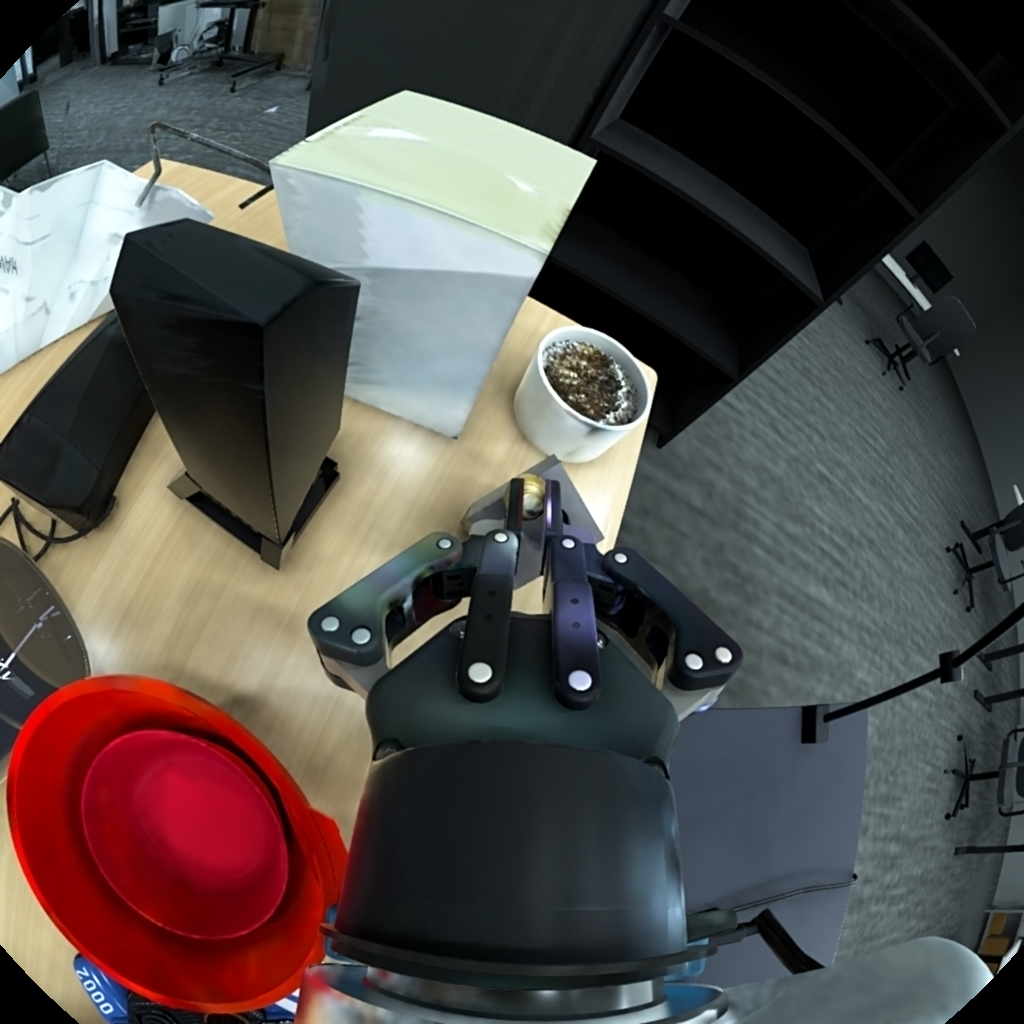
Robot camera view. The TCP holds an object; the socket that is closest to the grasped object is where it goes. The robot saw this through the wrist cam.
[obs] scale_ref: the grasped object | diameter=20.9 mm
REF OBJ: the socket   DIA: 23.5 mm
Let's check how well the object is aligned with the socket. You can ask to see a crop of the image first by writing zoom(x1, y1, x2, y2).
zoom(470, 400, 650, 580)
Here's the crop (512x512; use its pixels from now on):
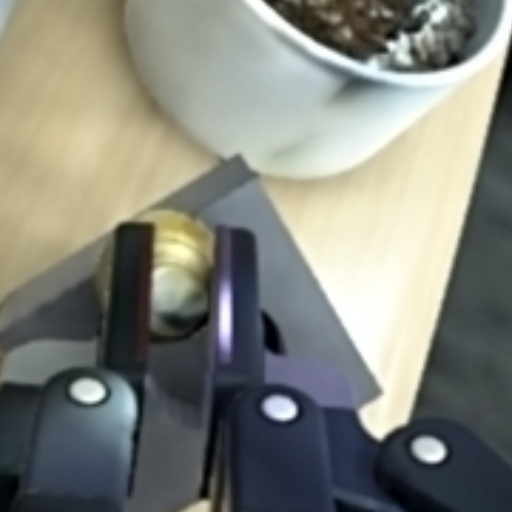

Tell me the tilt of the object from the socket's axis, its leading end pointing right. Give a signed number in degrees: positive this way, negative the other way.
-1.4

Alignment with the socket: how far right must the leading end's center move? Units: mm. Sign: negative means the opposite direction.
8.7

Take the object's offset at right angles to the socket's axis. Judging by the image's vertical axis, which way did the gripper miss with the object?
Up

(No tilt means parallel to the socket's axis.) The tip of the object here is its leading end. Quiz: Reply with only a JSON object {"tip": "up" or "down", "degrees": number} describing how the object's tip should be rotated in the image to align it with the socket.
{"tip": "up", "degrees": 5.5}
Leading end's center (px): (161, 277)
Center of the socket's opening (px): (214, 362)
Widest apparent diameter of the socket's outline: 144 px
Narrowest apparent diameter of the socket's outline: 138 px
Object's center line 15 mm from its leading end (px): (166, 288)
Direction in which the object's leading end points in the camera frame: [-0.01, -0.14, 0.99]
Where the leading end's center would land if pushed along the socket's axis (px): (161, 274)
